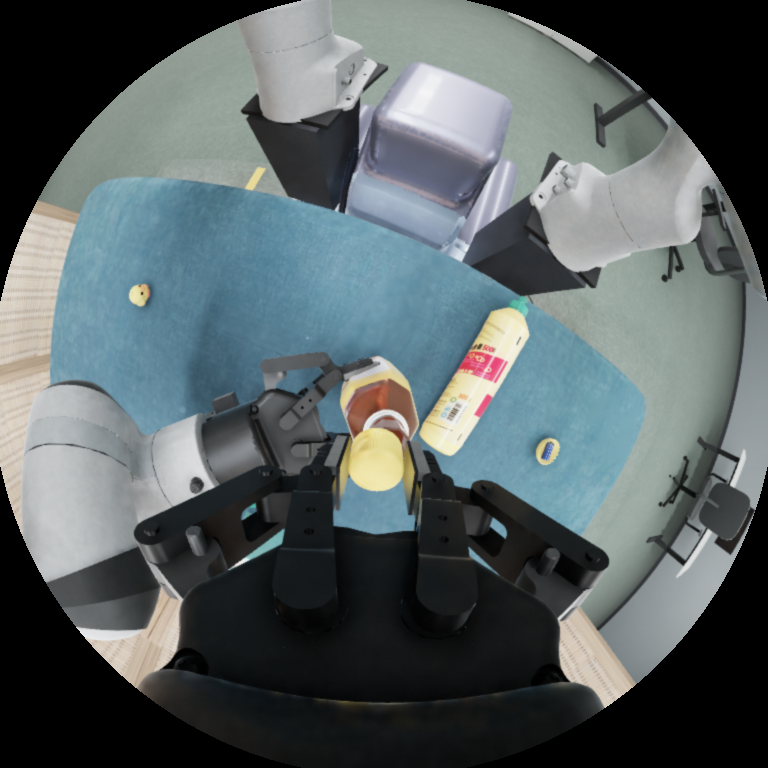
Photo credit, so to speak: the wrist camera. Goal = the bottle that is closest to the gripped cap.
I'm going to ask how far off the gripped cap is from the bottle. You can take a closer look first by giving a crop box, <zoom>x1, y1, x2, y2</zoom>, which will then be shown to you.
<zoom>330, 410, 430, 510</zoom>
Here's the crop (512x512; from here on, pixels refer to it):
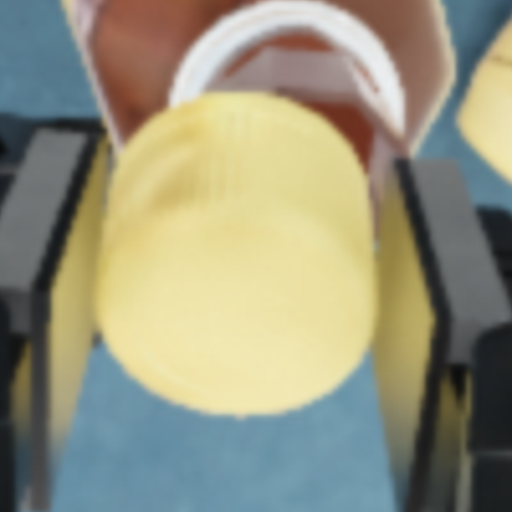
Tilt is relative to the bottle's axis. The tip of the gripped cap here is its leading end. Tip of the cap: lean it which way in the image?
Left
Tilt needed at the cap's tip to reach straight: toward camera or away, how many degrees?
Away, 10°
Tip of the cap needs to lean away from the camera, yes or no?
Yes
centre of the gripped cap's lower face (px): (244, 203)
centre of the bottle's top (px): (305, 184)
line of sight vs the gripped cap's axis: 36°
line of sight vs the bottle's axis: 26°
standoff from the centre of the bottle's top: 3.9 mm
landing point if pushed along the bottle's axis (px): (241, 188)
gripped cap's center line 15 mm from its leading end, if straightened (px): (254, 267)
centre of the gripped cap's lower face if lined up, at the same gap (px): (309, 199)
